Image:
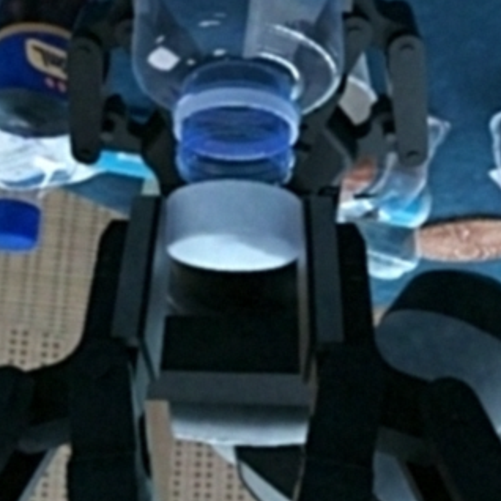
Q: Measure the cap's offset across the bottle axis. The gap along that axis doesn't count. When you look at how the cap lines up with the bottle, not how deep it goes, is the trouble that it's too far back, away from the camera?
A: No
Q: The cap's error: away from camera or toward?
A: Toward the camera.
